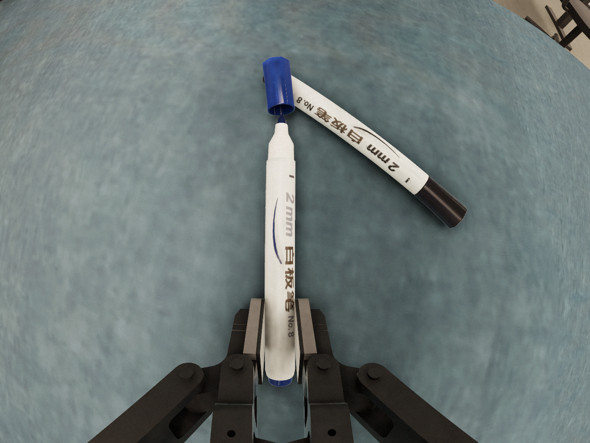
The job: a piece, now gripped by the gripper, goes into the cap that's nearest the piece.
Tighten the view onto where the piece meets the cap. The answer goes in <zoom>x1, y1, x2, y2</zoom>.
<zoom>230, 90, 330, 190</zoom>
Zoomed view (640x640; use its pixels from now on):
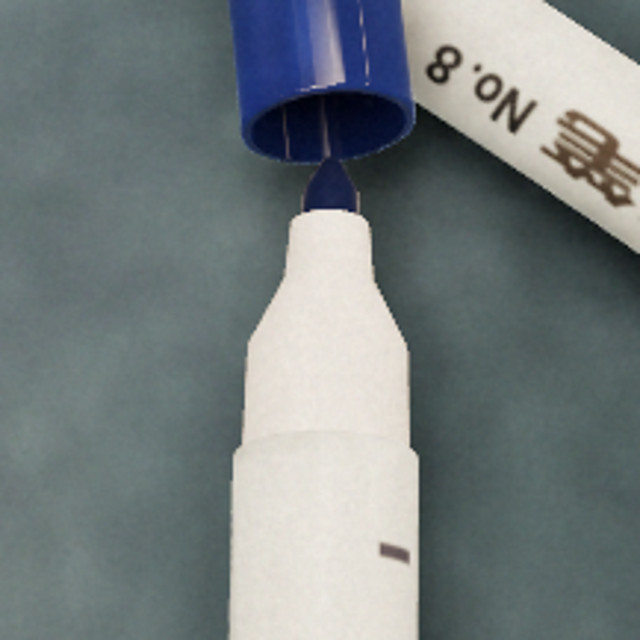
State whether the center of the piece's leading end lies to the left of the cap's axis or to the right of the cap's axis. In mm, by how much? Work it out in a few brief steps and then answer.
Leading end at (331, 160), cap at (328, 127)
Gap along the axis ≈ 3.0 mm
Pushed straight in, it lands at (327, 128)
Its miss has a component of 1.1 px left
Scale that way ≈ 12.03 px/mm
Offset = 1.1 / 12.03 = 0.1 mm
Answer: left, 0.1 mm
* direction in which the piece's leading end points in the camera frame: [0.00, -1.00, 0.08]
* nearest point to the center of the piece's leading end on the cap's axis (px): (332, 159)
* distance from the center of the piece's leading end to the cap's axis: 0.2 mm
